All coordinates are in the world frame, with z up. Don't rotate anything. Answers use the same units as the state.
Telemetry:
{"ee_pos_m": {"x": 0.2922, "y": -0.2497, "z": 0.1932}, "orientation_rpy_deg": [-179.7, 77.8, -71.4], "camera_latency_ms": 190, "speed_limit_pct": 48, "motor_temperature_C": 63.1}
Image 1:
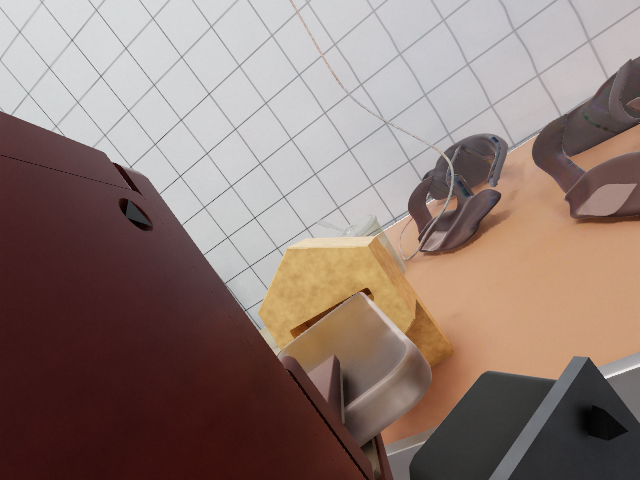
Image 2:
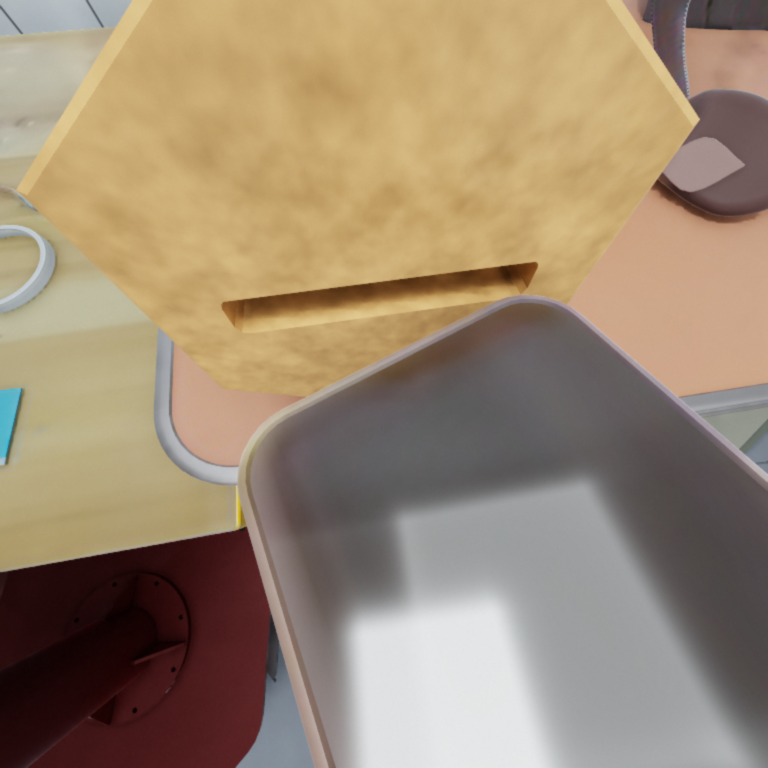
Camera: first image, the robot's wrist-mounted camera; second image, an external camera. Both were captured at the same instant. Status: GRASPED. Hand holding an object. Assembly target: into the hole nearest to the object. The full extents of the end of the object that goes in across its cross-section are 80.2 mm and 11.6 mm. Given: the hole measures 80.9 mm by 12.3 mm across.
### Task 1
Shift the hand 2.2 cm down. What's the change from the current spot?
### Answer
{"x": 0.0000, "y": 0.0000, "z": -0.0220}
